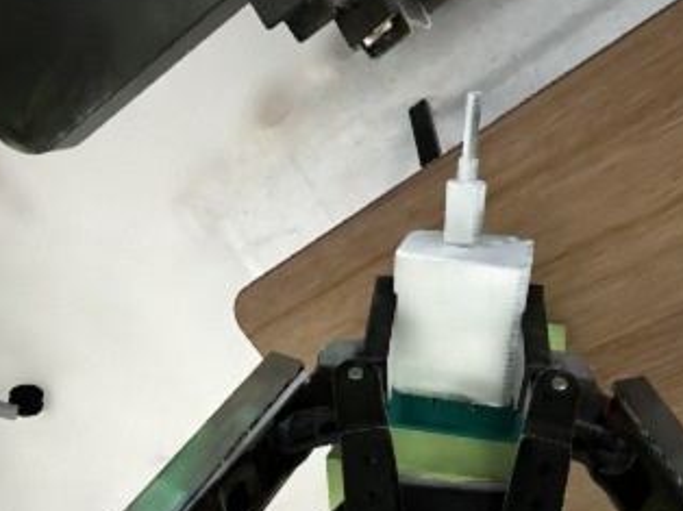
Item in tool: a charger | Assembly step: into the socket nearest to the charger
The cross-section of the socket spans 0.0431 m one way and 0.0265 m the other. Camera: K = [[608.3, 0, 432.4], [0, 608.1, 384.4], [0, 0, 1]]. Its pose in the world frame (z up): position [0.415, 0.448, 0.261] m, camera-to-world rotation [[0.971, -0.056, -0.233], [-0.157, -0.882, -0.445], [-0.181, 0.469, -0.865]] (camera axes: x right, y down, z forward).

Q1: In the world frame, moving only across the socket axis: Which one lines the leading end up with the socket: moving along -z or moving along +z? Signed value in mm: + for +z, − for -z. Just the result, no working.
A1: 2
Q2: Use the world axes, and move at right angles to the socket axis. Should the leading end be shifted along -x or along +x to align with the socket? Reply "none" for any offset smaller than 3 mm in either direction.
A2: none
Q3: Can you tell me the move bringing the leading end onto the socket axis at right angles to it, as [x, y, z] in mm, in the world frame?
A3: [0.4, -0.1, 2.5]
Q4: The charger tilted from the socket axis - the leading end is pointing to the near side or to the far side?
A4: Far side
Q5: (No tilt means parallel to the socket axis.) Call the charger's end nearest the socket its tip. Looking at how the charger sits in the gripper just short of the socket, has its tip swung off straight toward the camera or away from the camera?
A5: Its tip has swung 5.3° away from the camera.
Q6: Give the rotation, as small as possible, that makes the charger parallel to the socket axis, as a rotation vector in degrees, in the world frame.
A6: [-5, 1, 2]
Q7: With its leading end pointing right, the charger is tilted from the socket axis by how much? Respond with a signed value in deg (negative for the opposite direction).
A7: -1.5
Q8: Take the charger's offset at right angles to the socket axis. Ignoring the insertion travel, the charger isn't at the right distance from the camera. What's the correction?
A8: Bring it closer to the camera.
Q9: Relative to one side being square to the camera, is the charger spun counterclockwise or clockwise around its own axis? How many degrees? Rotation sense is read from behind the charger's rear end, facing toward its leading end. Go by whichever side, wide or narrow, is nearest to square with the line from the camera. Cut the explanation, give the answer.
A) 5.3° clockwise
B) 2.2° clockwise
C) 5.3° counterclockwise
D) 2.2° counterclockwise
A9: A
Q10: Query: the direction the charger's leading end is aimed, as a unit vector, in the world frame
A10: [-0.22, -0.97, -0.09]
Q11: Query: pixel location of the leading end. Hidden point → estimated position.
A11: x=453, y=403
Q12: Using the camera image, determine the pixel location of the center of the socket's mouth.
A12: x=453, y=409
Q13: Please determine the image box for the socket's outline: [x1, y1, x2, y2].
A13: [382, 384, 518, 438]
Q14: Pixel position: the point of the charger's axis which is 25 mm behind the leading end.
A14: x=458, y=340
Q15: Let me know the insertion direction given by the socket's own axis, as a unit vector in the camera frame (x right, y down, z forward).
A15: [-0.02, 0.88, 0.48]
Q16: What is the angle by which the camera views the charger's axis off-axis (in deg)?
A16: 54.3
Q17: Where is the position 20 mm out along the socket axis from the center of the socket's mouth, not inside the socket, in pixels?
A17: x=455, y=356
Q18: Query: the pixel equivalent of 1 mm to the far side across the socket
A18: 1.5
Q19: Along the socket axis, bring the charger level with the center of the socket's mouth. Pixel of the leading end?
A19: x=453, y=405
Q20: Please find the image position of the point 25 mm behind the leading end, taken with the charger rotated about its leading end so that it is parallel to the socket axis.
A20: x=456, y=337
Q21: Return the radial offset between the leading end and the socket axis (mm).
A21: 2
